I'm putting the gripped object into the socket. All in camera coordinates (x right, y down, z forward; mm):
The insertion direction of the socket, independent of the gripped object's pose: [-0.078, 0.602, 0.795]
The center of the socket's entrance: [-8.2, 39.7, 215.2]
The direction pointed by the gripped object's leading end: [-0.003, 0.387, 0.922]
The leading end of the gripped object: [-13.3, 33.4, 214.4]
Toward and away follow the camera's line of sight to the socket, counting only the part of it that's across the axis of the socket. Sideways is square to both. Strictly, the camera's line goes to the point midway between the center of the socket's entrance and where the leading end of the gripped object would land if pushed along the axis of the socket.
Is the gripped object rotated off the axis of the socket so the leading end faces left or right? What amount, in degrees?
Right, 4°
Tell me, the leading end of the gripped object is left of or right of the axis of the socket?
Left
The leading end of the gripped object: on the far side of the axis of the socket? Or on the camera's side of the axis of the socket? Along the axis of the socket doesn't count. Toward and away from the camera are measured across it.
Far side
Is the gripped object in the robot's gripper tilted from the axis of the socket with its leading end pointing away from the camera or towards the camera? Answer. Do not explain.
Away
